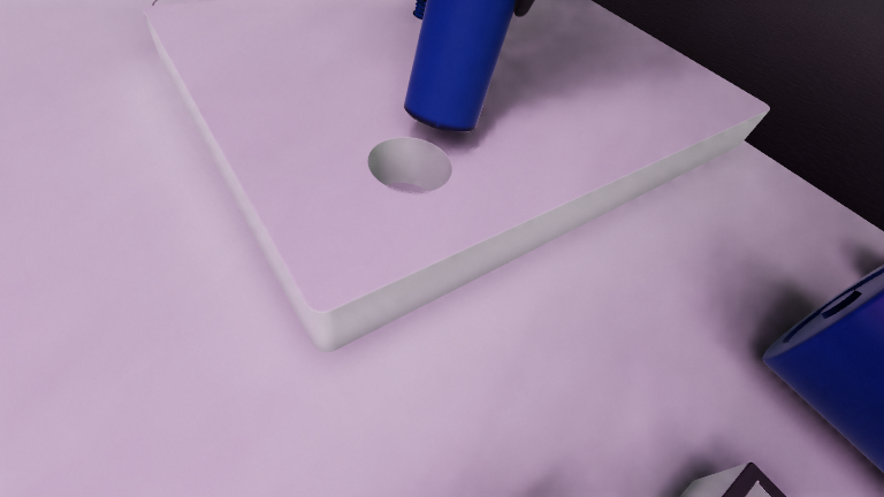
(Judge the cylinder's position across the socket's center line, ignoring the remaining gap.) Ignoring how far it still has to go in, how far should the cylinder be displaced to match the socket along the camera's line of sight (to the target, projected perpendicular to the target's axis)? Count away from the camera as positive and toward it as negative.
-8.2 mm
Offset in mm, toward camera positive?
-8.2 mm
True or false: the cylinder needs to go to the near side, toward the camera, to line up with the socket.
True
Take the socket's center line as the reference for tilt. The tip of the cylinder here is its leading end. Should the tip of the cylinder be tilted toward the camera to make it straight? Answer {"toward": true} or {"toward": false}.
{"toward": false}
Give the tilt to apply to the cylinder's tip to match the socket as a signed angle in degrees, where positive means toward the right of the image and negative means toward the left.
+6°
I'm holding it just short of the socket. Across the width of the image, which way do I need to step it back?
To the left.
